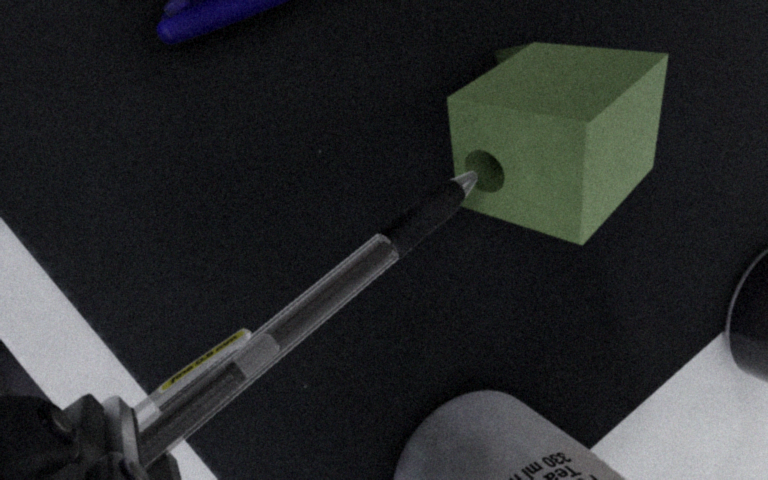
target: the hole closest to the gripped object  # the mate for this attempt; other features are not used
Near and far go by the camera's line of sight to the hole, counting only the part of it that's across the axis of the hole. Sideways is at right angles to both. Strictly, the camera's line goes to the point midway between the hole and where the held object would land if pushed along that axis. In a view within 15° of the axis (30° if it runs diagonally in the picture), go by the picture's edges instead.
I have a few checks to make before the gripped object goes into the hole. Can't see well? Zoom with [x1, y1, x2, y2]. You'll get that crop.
[400, 100, 550, 250]
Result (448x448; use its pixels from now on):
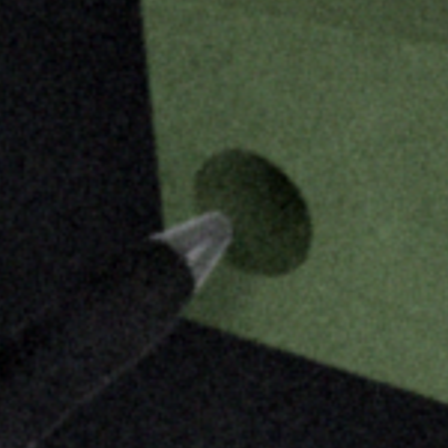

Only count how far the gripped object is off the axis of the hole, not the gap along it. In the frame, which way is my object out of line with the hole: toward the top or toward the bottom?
top

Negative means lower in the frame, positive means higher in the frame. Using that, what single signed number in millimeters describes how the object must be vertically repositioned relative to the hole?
-1 mm

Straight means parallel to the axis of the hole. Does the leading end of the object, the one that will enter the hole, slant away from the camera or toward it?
toward

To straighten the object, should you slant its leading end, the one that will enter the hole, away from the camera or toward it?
away

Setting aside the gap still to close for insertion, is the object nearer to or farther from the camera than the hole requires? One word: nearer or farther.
farther

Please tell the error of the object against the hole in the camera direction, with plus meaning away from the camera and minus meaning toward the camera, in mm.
+1 mm

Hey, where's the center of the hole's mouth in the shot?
(251, 214)

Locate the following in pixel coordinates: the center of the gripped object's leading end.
(221, 224)

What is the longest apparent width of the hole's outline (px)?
142 px

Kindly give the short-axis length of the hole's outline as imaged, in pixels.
101 px

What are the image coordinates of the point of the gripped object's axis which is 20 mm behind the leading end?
(97, 326)

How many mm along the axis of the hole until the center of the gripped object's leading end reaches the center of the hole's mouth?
4 mm

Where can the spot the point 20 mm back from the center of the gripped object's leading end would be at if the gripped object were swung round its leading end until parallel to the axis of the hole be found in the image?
(109, 313)

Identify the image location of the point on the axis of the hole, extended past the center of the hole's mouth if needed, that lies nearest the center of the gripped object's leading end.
(232, 229)

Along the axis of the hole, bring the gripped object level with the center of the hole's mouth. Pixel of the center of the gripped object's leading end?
(240, 209)
